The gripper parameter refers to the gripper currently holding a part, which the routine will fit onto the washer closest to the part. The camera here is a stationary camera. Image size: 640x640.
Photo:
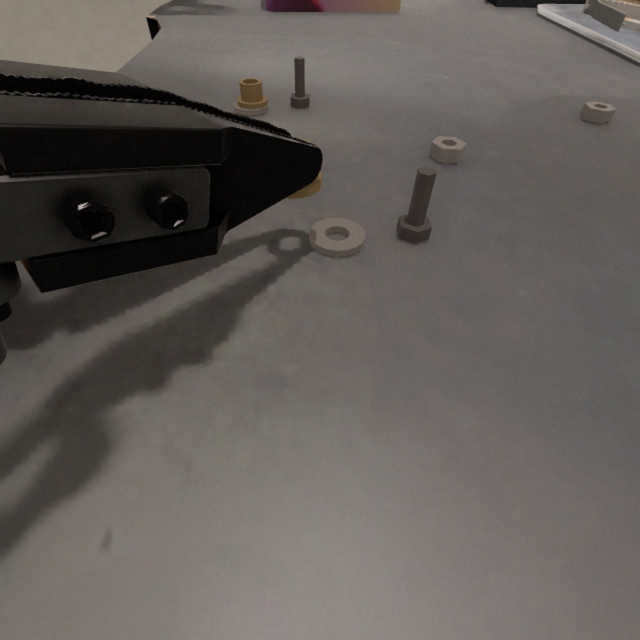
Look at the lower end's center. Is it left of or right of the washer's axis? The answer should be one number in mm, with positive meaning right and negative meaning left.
-12
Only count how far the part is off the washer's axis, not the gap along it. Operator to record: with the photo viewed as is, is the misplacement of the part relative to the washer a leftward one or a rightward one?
Leftward
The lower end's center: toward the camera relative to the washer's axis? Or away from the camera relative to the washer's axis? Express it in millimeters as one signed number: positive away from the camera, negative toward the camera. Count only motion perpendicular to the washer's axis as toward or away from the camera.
-3
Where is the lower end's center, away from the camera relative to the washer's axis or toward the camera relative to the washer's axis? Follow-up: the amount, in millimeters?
toward, 3 mm
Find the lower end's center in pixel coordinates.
(293, 183)
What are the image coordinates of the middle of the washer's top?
(337, 233)
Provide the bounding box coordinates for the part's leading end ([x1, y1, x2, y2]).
[265, 170, 322, 198]
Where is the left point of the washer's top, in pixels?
(308, 232)
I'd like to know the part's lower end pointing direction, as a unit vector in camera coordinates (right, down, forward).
[0.00, 0.68, 0.74]
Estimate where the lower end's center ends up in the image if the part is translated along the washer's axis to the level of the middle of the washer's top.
(295, 238)
